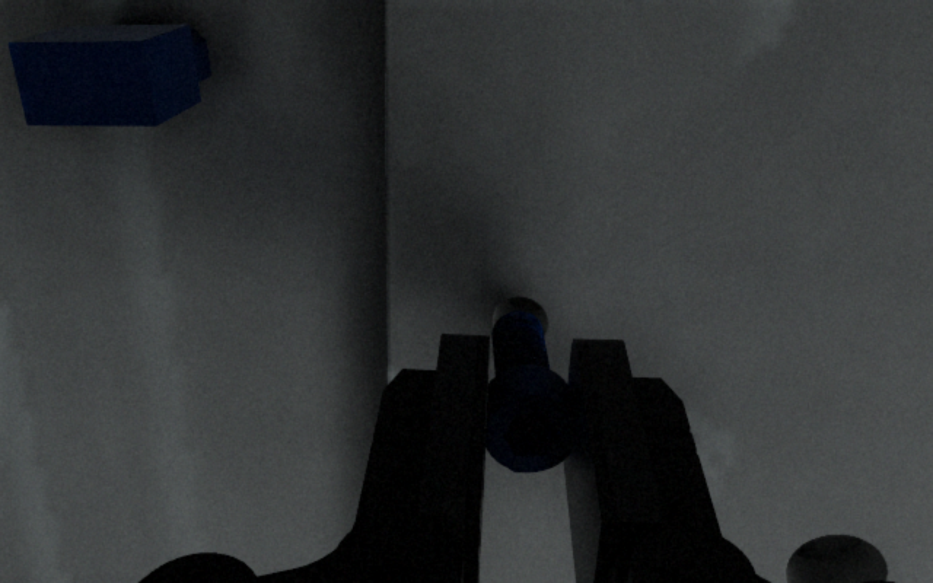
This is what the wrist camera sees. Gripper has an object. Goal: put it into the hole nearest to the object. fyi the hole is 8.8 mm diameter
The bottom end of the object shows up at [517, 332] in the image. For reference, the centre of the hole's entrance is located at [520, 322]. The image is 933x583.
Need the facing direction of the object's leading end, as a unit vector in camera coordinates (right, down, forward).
[-0.02, -0.45, 0.89]
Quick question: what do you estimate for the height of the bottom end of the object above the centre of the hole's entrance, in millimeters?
5 mm
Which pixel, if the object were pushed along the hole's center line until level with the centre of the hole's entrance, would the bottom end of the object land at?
[520, 320]
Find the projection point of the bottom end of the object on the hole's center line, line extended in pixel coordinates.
[517, 335]
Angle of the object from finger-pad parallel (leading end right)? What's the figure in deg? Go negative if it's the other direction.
-3
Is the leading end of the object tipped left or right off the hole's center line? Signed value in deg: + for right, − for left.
-10
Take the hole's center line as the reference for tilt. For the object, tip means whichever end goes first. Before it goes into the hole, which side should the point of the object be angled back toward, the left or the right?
It should be angled back toward the right.
